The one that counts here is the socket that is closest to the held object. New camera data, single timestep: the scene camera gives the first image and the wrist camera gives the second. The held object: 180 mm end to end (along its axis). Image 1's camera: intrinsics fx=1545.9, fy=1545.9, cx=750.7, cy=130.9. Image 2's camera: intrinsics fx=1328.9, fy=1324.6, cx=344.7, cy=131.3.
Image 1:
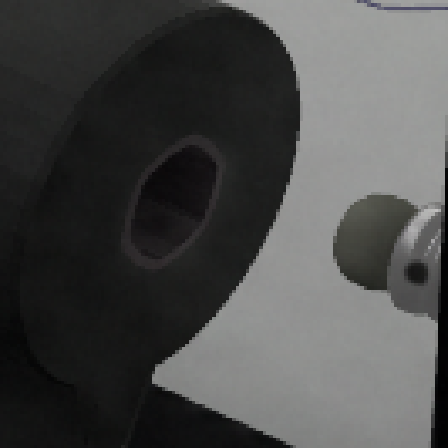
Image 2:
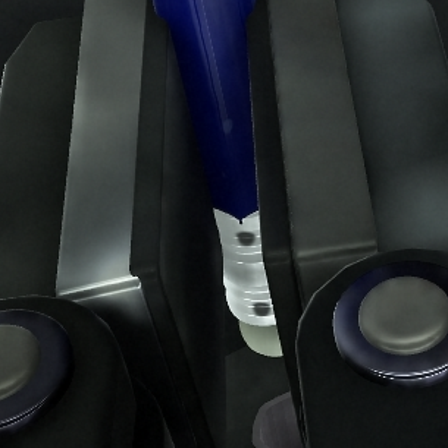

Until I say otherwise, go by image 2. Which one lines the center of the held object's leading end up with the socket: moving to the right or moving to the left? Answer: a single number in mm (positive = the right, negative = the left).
+0.5
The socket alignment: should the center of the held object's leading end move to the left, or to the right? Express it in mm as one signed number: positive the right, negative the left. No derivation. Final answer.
+0.5
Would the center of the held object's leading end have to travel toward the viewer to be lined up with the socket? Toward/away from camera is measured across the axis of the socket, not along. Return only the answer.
No
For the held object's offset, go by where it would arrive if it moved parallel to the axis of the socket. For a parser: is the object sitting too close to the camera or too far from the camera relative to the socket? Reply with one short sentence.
It is too close to the camera.
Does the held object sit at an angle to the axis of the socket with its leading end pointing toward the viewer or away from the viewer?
Away
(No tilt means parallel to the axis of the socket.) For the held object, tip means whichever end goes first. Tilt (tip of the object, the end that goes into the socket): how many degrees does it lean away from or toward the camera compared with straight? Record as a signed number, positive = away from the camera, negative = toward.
5°
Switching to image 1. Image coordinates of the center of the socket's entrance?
(174, 202)
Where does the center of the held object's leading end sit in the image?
(344, 229)
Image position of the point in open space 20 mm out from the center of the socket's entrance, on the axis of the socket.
(429, 319)
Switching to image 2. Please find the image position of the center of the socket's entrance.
(302, 423)
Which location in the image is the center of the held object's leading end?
(280, 343)
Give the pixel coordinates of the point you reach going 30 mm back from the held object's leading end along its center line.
(218, 52)
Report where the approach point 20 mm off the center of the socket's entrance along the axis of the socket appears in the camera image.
(267, 252)
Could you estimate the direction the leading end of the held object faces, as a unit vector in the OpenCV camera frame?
[0.12, 0.80, 0.59]
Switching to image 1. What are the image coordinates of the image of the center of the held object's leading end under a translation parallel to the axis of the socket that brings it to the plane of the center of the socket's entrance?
(184, 157)
